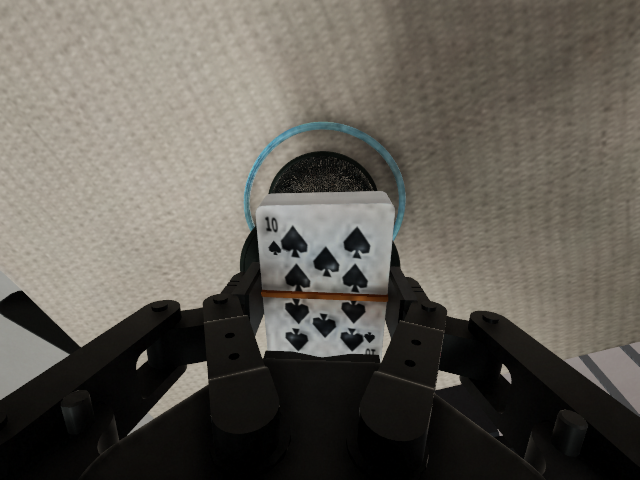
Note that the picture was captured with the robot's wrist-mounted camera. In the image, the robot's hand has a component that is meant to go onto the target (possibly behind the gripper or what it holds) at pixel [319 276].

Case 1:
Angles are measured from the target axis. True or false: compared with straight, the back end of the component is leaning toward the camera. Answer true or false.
true
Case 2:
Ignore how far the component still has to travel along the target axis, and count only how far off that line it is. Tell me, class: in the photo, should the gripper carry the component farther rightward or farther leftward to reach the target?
It should carry it farther leftward.
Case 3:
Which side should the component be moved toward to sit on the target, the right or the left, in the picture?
left
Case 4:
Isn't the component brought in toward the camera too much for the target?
Yes
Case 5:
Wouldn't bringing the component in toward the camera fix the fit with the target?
No
